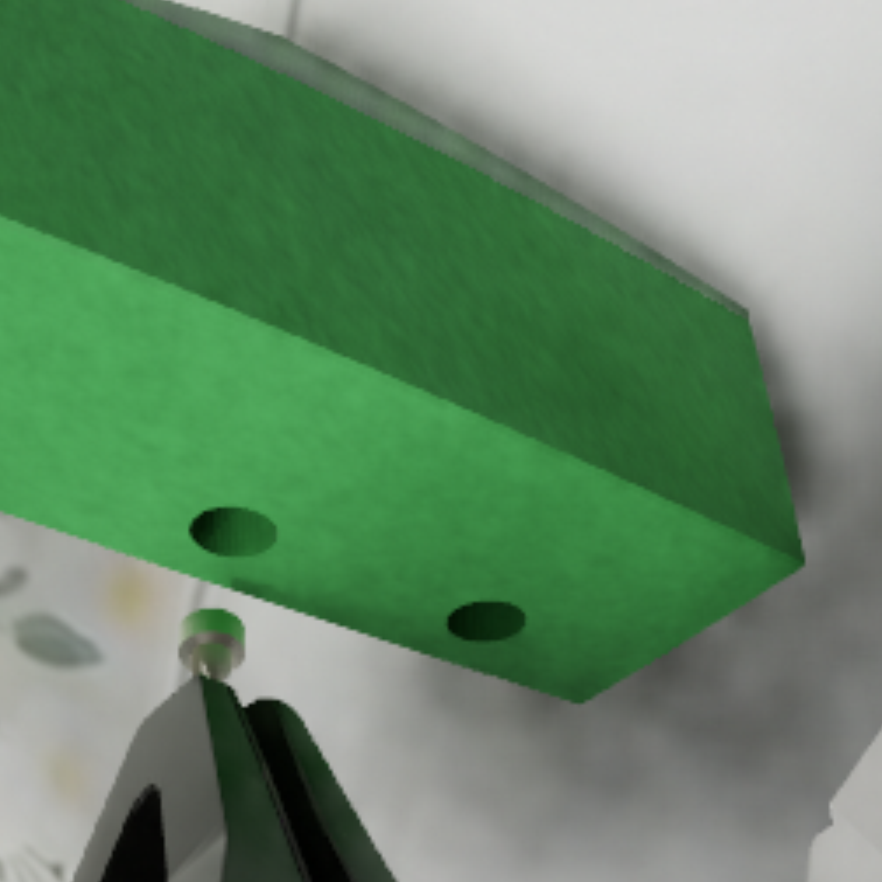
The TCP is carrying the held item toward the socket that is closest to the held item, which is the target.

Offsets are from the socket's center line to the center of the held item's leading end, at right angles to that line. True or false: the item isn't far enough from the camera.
False

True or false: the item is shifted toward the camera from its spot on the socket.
False

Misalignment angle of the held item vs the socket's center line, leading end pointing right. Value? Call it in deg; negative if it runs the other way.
-3.1

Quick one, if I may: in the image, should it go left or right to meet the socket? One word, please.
right

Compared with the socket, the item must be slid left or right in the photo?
Right

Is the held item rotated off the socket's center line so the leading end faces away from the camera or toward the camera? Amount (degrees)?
12.9° away

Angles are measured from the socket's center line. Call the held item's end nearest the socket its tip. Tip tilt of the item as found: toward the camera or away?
As found, the tip is tilted 12.9° away from the camera.

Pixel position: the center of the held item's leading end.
(211, 630)

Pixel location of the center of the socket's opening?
(233, 532)

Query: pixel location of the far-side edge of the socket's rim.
(231, 557)

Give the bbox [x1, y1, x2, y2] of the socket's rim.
[189, 506, 277, 557]

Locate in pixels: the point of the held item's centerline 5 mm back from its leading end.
(211, 660)

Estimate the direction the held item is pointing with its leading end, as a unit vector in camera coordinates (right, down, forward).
[-0.01, -0.67, 0.74]

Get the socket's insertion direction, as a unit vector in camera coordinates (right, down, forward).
[0.06, -0.82, 0.57]

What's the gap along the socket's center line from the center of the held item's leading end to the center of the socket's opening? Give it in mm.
8.9 mm

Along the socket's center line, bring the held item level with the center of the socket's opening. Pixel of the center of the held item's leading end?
(216, 572)

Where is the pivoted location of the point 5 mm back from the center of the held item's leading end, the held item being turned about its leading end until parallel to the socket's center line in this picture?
(208, 665)
